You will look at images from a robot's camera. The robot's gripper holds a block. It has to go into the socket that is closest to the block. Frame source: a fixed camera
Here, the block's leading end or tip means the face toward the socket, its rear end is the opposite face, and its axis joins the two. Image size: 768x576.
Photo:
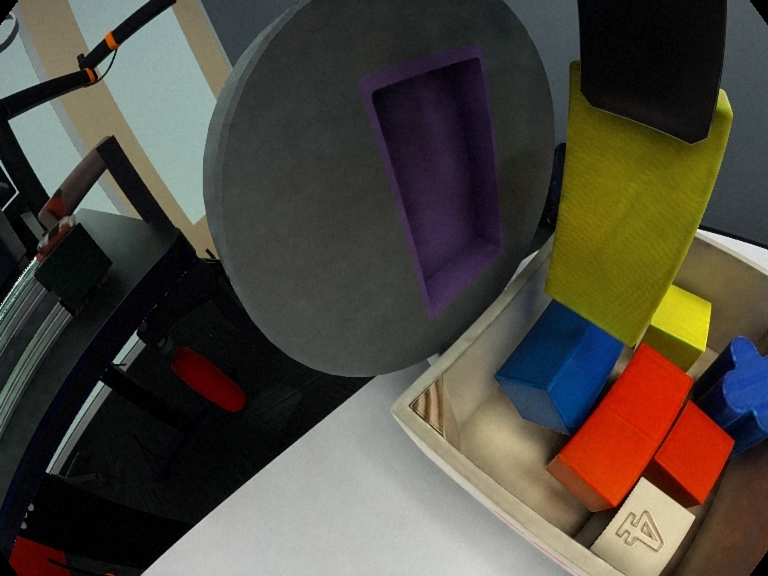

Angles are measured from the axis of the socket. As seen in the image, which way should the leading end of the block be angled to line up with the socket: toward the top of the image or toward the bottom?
bottom

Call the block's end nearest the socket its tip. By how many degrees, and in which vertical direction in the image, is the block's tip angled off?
3° up

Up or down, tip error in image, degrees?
Up 3°

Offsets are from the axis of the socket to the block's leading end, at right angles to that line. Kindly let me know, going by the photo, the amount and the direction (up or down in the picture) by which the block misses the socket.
Up, 13.5 mm

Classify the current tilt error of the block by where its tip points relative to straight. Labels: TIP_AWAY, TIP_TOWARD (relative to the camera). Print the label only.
TIP_TOWARD

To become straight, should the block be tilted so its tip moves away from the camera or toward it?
It should be tilted so its tip moves away from the camera.

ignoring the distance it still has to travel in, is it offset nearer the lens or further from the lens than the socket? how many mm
further from the lens, 14.0 mm

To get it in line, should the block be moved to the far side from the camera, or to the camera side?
To the camera side, 14.0 mm.

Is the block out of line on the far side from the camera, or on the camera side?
On the far side from the camera, 14.0 mm.
